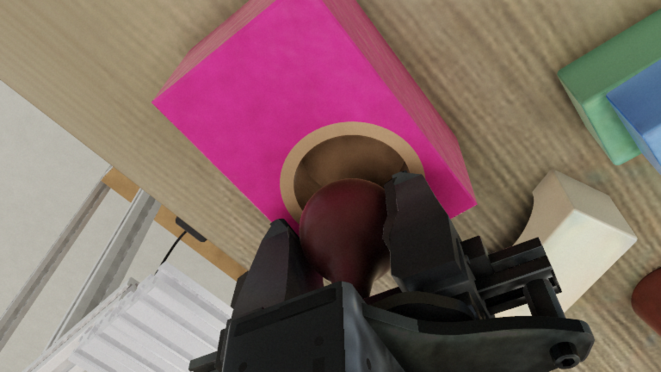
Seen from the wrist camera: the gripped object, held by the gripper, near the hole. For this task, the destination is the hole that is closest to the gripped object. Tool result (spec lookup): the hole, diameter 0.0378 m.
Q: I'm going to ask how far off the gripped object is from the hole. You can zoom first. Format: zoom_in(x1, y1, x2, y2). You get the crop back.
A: zoom_in(220, 80, 460, 320)
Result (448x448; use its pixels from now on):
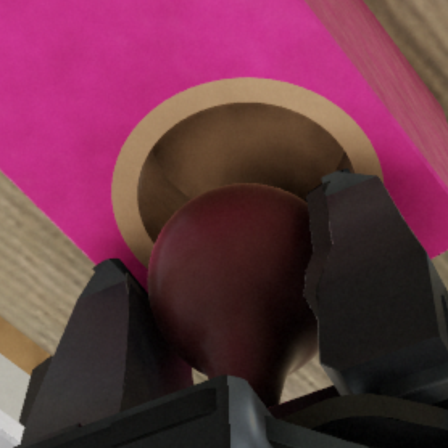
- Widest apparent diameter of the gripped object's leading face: 170 px
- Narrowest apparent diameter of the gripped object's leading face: 138 px
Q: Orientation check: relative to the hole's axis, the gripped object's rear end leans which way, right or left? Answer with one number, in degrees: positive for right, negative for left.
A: 1
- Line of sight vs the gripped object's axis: 35°
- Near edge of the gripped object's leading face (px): [247, 178]
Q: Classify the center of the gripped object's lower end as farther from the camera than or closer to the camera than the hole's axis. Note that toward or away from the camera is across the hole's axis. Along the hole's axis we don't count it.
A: Farther
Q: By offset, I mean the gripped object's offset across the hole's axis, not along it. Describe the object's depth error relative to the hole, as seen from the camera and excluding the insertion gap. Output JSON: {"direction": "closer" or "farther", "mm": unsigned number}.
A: {"direction": "farther", "mm": 8.7}
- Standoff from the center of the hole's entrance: 2.9 mm
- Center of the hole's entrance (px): [247, 200]
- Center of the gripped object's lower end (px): [246, 251]
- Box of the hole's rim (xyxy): [137, 102, 358, 287]
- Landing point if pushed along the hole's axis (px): [246, 241]
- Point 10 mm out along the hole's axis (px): [246, 233]
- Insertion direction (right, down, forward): [0.04, -0.54, 0.84]
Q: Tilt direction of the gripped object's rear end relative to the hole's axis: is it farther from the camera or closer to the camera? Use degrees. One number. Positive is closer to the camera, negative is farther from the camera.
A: 1
